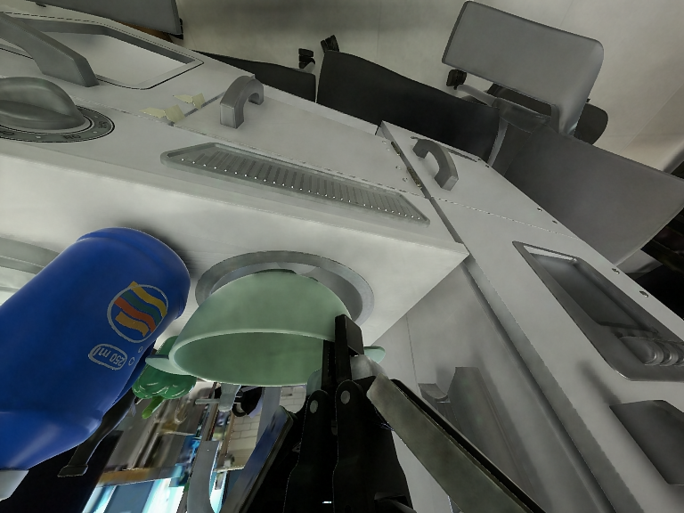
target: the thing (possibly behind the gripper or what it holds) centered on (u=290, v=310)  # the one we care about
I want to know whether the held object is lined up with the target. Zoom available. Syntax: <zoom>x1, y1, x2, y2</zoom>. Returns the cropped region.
<zoom>50, 30, 430, 410</zoom>
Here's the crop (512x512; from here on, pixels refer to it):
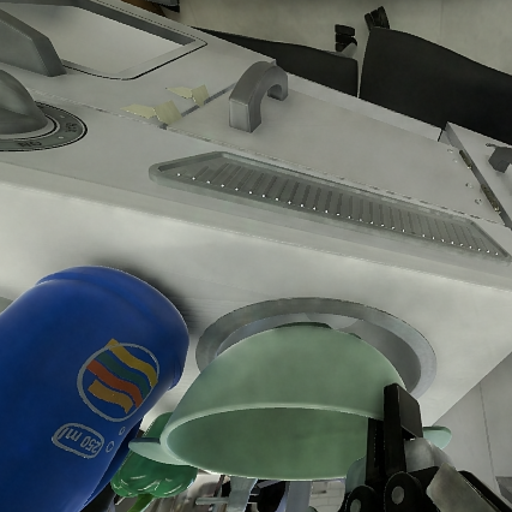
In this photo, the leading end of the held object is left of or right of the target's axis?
Left
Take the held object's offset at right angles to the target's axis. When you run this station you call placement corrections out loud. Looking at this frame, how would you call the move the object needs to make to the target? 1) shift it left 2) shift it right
2
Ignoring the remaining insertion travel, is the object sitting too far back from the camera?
No.
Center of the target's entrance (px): (323,377)
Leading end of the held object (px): (315,356)
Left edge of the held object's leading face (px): (254,350)
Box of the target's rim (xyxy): [216, 313, 420, 416]
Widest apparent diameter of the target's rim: 204 px
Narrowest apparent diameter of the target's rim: 102 px
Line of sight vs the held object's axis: 59°
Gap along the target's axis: 0.26 cm
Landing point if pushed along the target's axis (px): (316,353)
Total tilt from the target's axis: 1°
